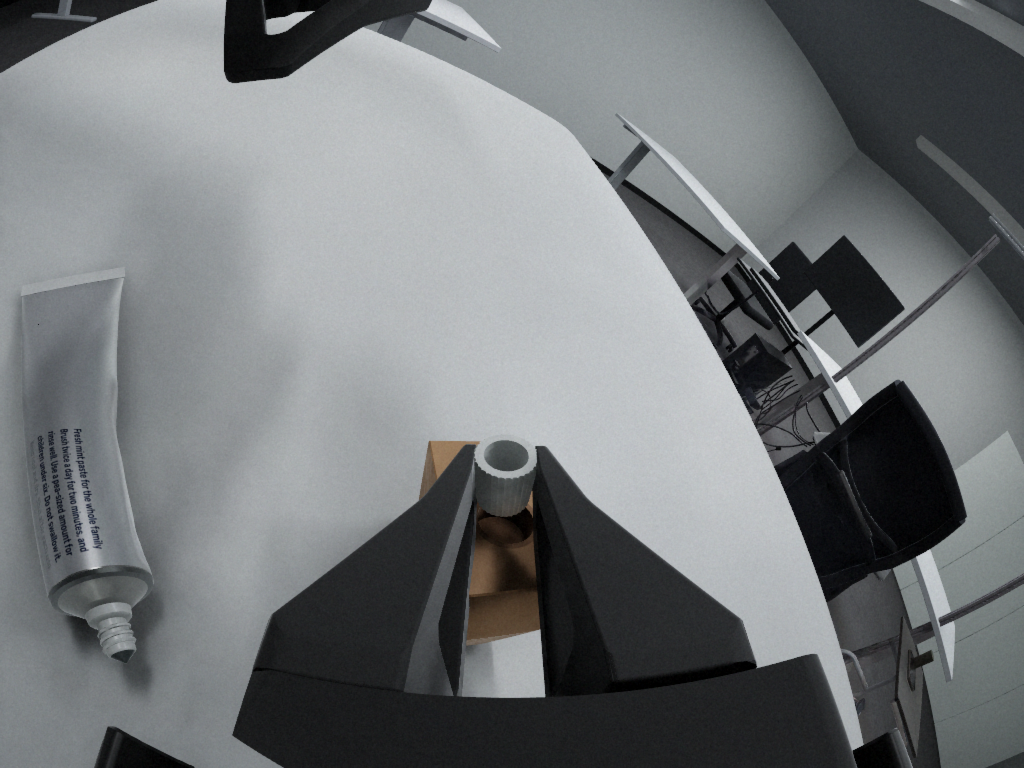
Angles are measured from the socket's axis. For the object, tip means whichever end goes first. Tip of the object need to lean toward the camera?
Yes

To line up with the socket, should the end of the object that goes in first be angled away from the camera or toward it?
toward

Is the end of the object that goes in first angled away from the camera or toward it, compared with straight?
away

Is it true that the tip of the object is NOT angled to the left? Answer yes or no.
yes

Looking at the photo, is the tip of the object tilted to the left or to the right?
To the right.

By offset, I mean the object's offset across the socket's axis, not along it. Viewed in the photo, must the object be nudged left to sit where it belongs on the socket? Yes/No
No
